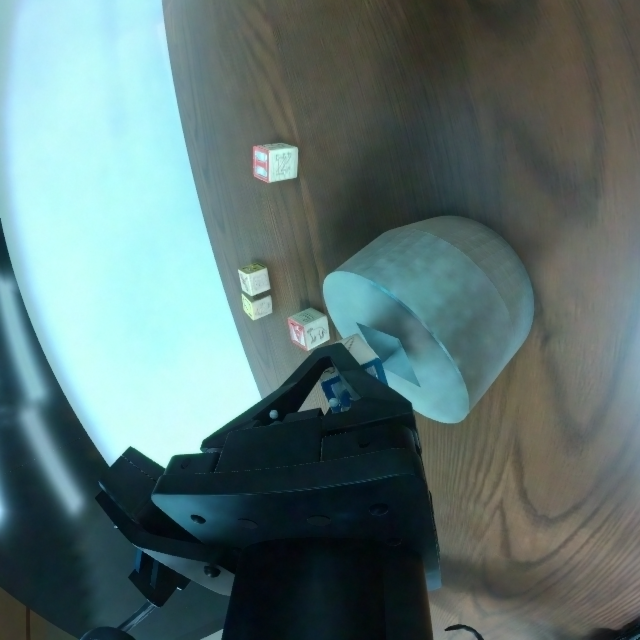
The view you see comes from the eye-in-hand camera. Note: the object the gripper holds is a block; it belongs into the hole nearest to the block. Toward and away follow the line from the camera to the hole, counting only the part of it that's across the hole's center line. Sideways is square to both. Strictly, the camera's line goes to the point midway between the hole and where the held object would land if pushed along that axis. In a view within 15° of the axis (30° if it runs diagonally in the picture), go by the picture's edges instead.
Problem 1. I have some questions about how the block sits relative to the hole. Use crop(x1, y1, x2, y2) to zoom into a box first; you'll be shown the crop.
crop(310, 290, 460, 440)
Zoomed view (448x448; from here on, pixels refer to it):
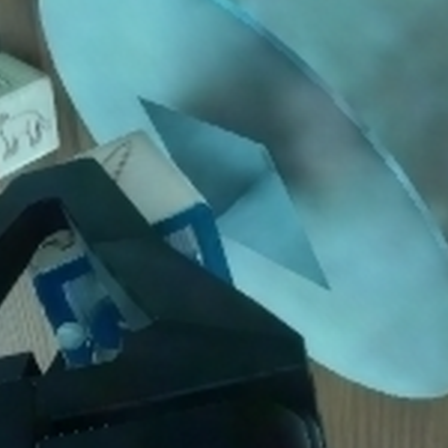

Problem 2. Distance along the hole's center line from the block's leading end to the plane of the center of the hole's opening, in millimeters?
9.5 mm

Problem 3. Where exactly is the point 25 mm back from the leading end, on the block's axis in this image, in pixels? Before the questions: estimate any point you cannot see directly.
[66, 288]

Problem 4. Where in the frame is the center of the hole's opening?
[233, 192]

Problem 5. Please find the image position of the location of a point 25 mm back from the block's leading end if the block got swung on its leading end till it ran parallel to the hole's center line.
[92, 325]

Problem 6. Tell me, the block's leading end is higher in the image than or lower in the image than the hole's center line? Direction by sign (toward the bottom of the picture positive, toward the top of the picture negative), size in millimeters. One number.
0.2

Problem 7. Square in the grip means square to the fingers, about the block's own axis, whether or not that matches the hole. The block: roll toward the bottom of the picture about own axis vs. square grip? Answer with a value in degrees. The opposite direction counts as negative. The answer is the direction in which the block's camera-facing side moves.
-2

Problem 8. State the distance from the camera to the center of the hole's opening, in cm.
17.0 cm

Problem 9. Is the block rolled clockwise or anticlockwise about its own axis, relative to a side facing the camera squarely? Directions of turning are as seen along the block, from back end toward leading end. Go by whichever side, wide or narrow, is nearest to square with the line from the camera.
Clockwise

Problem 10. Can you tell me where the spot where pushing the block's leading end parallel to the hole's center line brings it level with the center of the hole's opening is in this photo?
[235, 193]

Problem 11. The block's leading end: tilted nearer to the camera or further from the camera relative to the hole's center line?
Nearer

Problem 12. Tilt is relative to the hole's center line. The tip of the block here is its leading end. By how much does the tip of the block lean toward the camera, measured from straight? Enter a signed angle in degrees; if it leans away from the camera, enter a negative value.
7°

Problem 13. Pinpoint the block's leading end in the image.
[197, 228]
